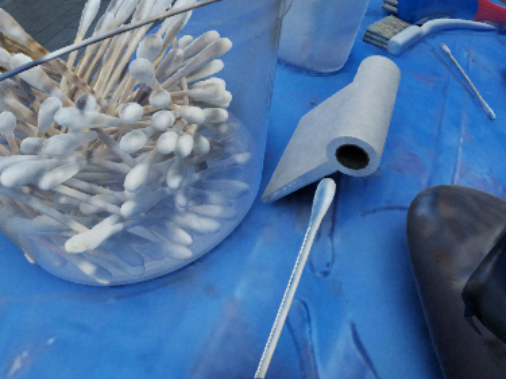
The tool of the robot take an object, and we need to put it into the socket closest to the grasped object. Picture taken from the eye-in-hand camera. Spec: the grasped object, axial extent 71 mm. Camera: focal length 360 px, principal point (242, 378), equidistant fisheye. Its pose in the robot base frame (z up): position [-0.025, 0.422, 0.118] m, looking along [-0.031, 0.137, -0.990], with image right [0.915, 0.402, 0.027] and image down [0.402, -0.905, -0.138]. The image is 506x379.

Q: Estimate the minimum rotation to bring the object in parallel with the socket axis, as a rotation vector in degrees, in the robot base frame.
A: [-8, 0, -1]

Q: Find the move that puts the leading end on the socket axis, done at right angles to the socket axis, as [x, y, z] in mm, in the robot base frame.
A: [3.1, 0.1, 8.2]

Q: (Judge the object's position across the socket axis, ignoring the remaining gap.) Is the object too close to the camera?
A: No.

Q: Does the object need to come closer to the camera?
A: Yes.

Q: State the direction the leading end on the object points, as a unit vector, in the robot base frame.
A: [-0.07, 0.99, 0.13]

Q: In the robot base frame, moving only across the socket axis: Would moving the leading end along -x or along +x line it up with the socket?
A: +x

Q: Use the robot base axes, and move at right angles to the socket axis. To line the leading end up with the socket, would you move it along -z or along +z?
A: +z

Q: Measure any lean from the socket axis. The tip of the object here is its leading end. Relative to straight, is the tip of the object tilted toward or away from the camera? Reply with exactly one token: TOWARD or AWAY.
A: TOWARD

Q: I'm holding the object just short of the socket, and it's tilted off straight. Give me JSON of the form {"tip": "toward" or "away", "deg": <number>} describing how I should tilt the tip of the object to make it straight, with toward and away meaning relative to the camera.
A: {"tip": "away", "deg": 8}
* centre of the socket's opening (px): (352, 157)
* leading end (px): (329, 180)
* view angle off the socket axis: 43°
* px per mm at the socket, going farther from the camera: 2.9
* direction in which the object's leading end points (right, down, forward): [0.34, -0.94, 0.00]
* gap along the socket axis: 3 mm
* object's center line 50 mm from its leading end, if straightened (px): (259, 363)
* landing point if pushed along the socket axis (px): (331, 173)
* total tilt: 8°
